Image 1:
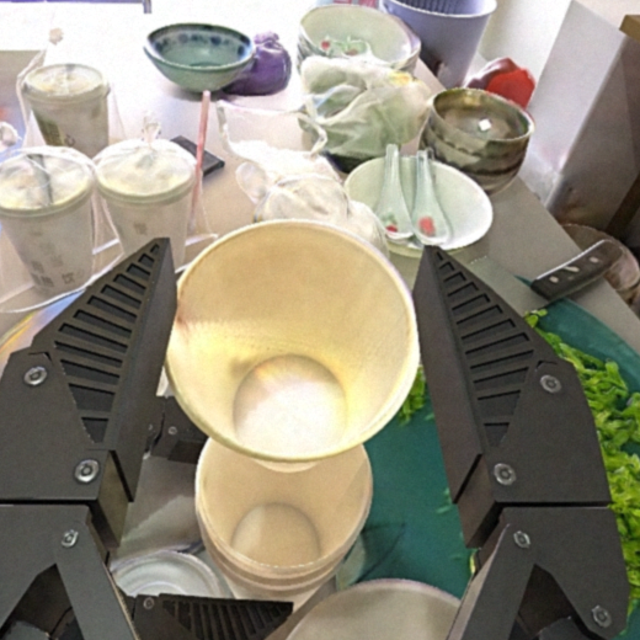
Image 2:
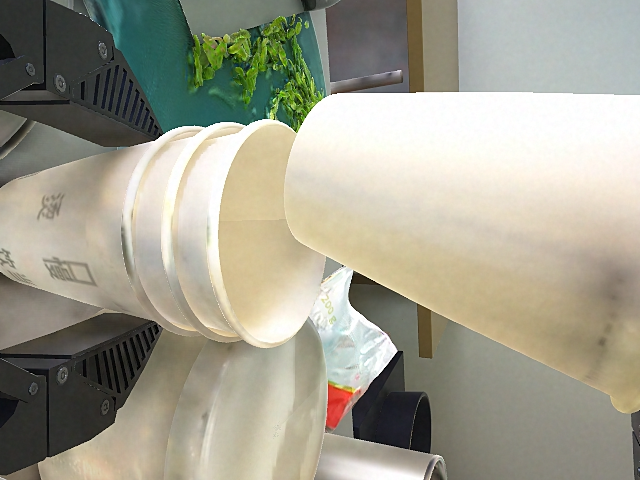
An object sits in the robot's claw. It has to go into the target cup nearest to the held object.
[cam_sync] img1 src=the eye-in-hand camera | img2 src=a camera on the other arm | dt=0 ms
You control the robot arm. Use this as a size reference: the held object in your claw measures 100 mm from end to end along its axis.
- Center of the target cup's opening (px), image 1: (285, 474)
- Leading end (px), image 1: (289, 411)
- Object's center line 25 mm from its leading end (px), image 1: (290, 395)
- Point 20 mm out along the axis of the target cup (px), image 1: (288, 452)
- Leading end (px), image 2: (327, 172)
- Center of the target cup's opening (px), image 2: (282, 234)
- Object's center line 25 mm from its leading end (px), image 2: (394, 188)
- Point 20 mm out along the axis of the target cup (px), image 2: (334, 234)
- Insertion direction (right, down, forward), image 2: [-0.91, -0.01, 0.41]
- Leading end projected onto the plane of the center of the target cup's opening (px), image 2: (284, 174)
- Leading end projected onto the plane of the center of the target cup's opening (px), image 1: (287, 430)
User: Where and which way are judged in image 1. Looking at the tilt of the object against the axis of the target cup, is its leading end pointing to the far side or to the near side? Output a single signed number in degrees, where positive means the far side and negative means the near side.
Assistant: 16
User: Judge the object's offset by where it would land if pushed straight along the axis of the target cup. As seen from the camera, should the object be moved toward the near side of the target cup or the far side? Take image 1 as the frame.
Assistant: near
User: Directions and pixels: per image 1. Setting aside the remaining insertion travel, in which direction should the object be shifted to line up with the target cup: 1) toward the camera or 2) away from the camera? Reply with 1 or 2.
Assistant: 1
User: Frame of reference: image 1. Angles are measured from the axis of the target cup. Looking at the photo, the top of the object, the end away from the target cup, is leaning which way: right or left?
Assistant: left
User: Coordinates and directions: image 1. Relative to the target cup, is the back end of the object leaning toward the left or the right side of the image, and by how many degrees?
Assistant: Toward the left side, 2 degrees
